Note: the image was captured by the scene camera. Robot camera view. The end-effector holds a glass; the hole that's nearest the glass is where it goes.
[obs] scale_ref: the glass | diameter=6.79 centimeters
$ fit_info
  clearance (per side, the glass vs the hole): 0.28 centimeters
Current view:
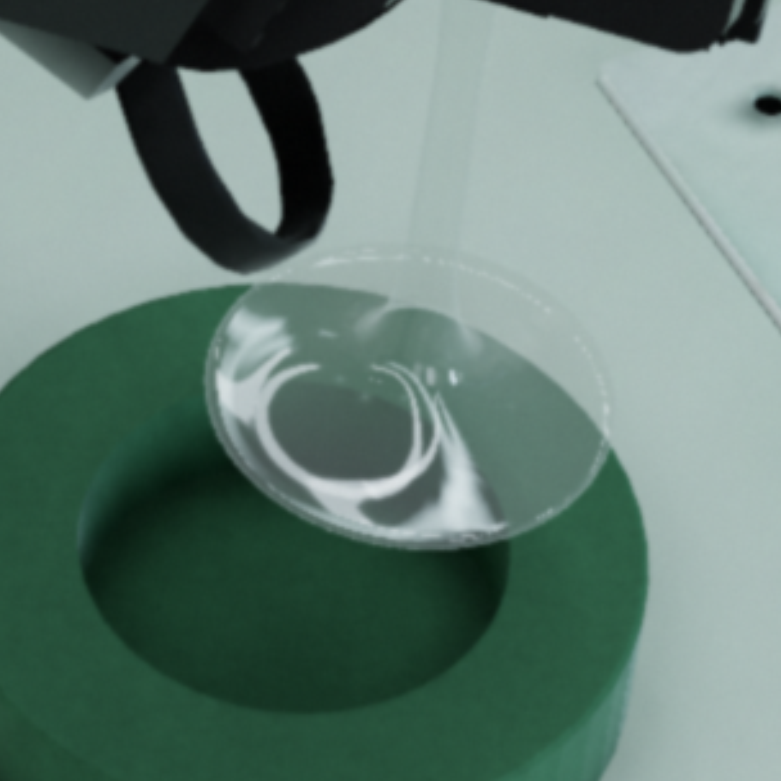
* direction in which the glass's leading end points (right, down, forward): [-0.10, 0.67, 0.73]
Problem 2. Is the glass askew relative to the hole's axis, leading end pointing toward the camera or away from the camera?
toward
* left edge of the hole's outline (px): (79, 520)
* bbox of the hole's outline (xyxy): [77, 381, 510, 713]
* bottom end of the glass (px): (409, 399)
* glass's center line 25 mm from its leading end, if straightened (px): (421, 296)
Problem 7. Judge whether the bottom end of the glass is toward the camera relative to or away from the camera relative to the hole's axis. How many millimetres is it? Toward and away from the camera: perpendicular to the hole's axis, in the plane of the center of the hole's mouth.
away, 2 mm
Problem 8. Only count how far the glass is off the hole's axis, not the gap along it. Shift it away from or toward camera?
Toward
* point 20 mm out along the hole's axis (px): (301, 466)
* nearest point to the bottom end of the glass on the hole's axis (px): (307, 398)
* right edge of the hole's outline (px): (510, 565)
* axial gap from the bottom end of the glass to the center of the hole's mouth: 37 mm
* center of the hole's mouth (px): (294, 542)
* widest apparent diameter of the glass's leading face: 412 px
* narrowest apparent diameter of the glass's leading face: 292 px
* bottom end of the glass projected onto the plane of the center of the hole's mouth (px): (393, 543)
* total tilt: 3°
